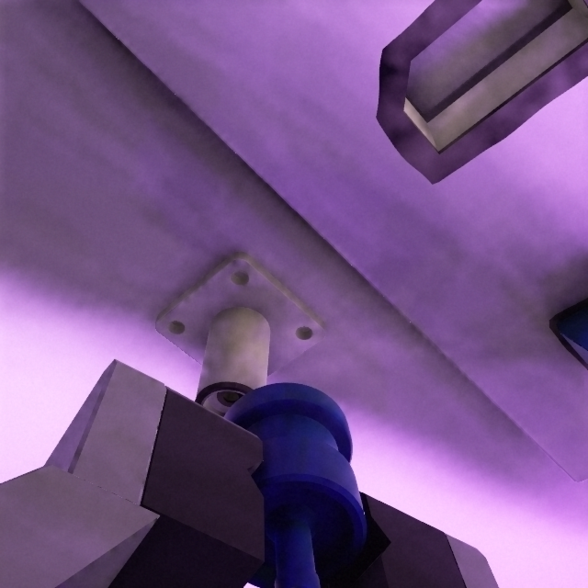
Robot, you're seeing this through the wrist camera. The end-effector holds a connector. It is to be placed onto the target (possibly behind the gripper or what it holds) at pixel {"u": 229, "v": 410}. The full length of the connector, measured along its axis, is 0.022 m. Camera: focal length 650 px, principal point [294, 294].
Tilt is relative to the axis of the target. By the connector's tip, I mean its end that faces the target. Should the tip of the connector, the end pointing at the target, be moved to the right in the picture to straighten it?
Yes
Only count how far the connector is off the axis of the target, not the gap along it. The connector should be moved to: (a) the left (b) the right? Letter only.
a
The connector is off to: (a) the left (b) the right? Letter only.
b
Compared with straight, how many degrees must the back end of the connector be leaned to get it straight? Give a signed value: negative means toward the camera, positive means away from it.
+14.8°
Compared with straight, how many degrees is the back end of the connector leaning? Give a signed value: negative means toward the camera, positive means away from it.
-14.8°
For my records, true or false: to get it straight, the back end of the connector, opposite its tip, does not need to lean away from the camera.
False
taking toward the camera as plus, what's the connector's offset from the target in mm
+5 mm
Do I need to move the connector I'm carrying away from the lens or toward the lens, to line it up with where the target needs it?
I need to move it away from the lens.
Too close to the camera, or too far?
Too close.
